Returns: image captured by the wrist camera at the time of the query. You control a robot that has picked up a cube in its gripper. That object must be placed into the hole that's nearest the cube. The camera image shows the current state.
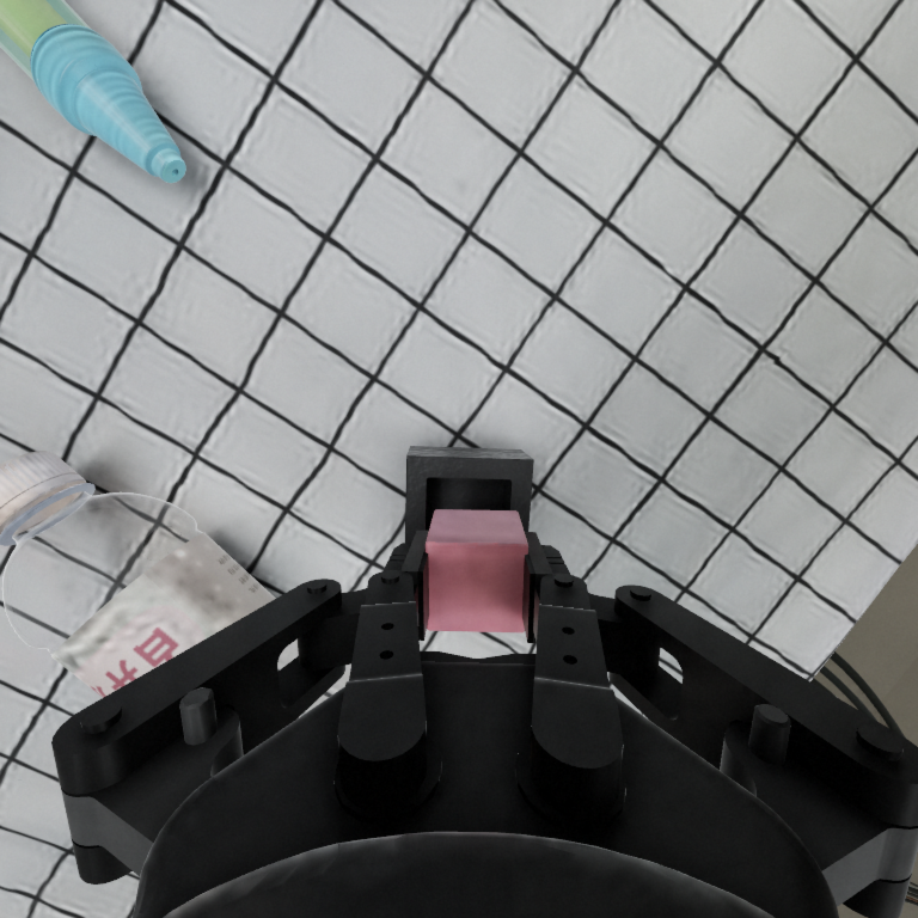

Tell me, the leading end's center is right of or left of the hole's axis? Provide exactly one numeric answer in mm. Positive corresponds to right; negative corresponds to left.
0
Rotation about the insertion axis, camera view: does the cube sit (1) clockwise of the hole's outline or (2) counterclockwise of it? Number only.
2
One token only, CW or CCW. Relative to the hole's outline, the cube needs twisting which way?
CW
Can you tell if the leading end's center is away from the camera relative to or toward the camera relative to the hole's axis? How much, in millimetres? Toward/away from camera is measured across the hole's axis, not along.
8 mm away
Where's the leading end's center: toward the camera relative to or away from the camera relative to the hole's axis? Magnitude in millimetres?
8 mm away
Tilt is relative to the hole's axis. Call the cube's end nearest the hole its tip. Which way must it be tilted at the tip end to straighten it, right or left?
left
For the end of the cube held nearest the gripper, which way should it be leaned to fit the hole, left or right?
right
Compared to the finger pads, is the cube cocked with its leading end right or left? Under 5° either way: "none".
none
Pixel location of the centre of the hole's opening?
(467, 518)
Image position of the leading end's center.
(475, 547)
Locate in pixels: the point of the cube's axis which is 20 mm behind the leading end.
(475, 570)
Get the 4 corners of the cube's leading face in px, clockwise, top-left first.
(434, 508), (518, 509), (515, 584), (434, 583)
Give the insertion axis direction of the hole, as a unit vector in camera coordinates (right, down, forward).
[-0.06, -0.18, 0.98]
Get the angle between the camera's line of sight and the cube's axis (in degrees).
24.0
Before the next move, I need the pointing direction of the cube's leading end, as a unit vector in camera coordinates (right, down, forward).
[0.03, -0.21, 0.98]
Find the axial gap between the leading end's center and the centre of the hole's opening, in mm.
12
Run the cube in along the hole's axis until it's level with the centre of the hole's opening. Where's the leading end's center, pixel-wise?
(472, 536)
